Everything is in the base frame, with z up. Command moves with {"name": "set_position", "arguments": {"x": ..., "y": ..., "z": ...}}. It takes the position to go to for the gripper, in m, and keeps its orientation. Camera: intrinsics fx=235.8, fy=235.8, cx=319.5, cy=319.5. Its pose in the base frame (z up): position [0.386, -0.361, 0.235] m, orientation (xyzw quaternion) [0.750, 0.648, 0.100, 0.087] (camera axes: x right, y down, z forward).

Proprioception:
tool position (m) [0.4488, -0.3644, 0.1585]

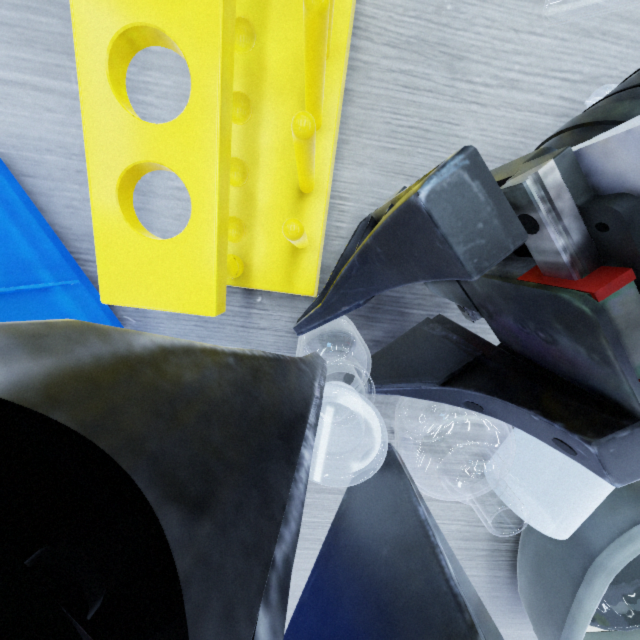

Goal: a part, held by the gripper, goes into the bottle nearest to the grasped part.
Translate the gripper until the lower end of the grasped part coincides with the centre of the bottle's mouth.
{"name": "set_position", "arguments": {"x": 0.4494, "y": -0.3623, "z": 0.1521}}
